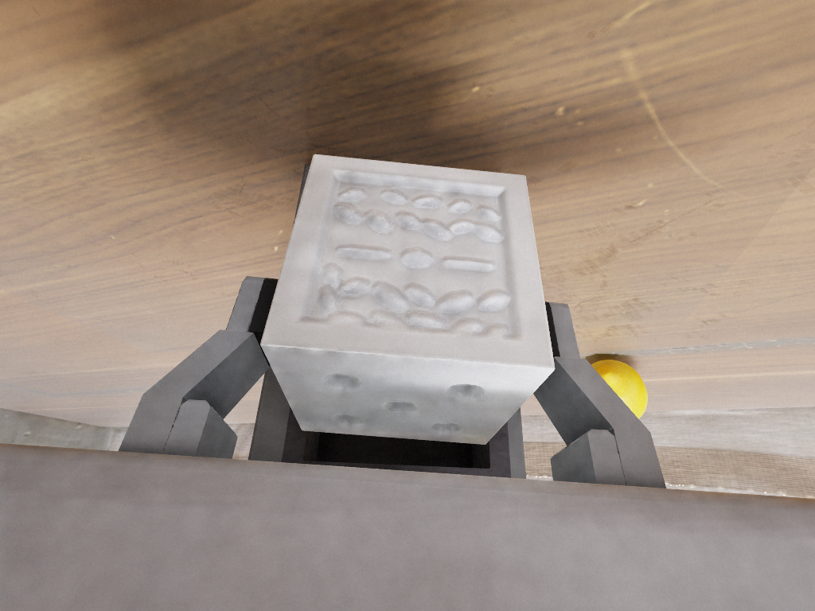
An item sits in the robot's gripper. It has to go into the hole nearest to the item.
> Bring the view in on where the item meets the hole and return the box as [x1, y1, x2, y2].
[180, 150, 550, 520]
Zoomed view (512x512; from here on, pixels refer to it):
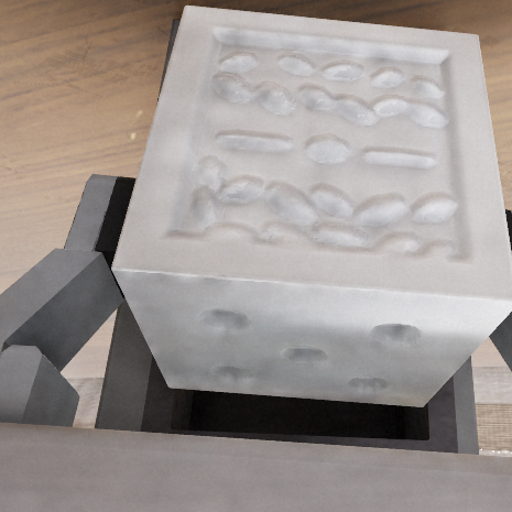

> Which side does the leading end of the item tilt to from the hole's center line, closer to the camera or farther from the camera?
Closer

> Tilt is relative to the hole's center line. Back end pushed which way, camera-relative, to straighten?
Toward the camera.

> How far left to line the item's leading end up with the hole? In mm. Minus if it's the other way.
-1.2

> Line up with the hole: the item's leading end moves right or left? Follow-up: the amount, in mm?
Right, 1.2 mm

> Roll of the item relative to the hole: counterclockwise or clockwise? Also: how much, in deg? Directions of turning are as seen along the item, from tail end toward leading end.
Clockwise, 2 degrees

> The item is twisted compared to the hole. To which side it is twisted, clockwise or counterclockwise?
Clockwise

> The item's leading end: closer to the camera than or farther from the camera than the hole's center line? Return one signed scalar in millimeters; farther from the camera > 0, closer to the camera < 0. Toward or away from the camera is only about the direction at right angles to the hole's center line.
2.7

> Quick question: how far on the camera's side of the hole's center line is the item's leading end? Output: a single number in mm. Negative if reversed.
-2.7

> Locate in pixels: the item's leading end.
(305, 282)

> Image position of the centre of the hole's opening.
(306, 308)

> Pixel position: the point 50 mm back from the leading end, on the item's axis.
(324, 143)

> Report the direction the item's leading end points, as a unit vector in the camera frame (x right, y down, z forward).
[-0.08, 0.54, 0.84]

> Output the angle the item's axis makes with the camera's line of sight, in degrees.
26 degrees

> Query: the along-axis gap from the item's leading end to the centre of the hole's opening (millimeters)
11.8 mm

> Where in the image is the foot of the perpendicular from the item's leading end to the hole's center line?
(308, 294)

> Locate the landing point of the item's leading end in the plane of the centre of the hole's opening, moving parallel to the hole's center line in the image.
(303, 298)
